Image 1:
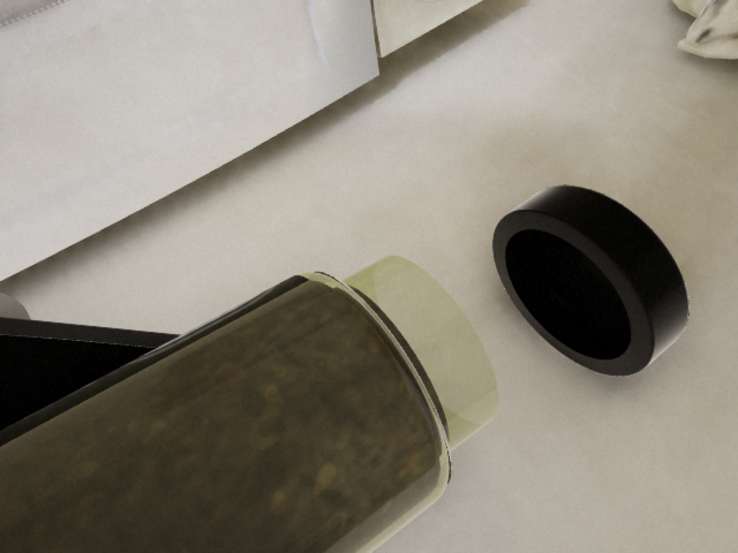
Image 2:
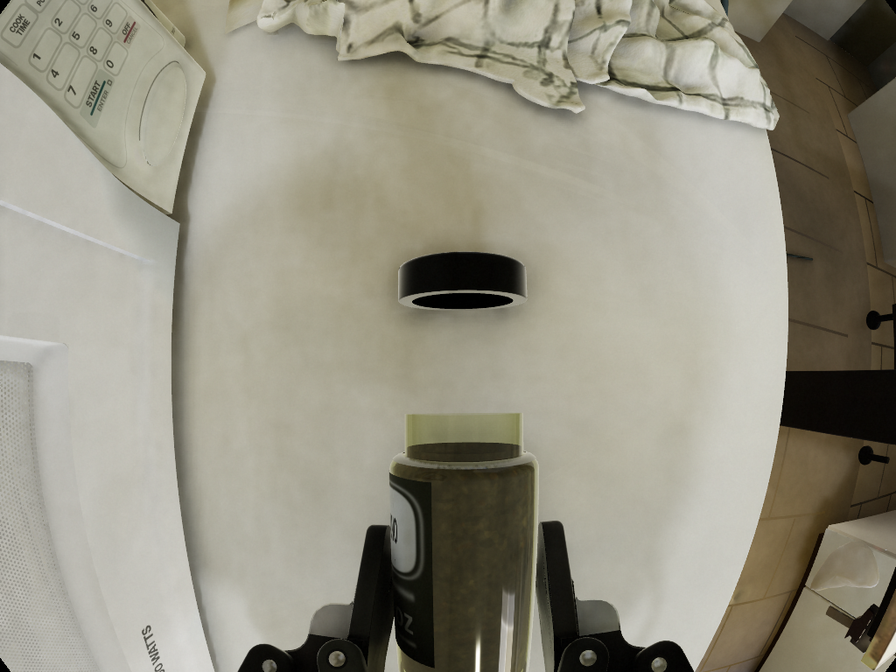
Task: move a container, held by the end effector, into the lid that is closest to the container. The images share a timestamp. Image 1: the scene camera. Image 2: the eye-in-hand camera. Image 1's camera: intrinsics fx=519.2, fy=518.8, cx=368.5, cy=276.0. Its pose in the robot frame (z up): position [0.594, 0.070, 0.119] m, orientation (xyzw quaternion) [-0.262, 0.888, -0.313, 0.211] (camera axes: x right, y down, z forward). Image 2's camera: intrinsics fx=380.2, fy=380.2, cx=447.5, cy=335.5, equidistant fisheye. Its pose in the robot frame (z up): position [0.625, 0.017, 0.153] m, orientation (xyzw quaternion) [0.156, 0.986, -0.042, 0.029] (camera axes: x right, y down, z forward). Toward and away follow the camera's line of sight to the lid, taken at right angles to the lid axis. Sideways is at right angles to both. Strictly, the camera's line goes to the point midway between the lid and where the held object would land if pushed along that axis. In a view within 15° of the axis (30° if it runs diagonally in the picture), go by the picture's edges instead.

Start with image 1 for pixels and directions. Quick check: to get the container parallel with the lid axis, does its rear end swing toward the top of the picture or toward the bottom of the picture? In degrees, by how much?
Down, 3°
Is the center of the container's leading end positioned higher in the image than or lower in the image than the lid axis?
Higher
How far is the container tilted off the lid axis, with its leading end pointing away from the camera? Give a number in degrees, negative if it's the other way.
+6
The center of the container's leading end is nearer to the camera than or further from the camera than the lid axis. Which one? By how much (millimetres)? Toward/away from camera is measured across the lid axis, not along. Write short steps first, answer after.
Image 1: leading end at (429, 340), lid at (561, 295)
Image 2: leading end at (463, 414), lid at (462, 302)
Let g be the gap along the axis, d the offset away from image 1's camera, and s the offset downward in image 1
s ≈ -8.7 mm
In image 1 it looks 22.6 mm out along the axis: 0.86 g + 0.5 d + 0.02 s = 22.6
In image 2 it looks 0.0 mm across the axis (right is positive): -0.46 d + 0.89 s = 0.0
Solving: g = 36.3 mm, d = -16.8 mm
Answer: Nearer, 16.8 mm
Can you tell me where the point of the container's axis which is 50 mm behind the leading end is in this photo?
(166, 510)
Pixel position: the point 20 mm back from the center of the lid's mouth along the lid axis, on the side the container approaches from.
(496, 346)
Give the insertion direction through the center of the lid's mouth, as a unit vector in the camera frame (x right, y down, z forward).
[0.80, -0.54, 0.26]
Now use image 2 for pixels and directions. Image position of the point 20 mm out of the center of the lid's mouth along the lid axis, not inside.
(463, 359)
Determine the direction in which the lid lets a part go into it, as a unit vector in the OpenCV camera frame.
[-0.01, -1.00, 0.07]
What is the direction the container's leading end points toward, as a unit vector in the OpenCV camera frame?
[-0.01, -0.98, 0.19]
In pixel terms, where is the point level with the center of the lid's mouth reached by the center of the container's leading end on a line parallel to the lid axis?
(462, 292)
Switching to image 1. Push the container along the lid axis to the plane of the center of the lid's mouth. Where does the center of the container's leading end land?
(568, 237)
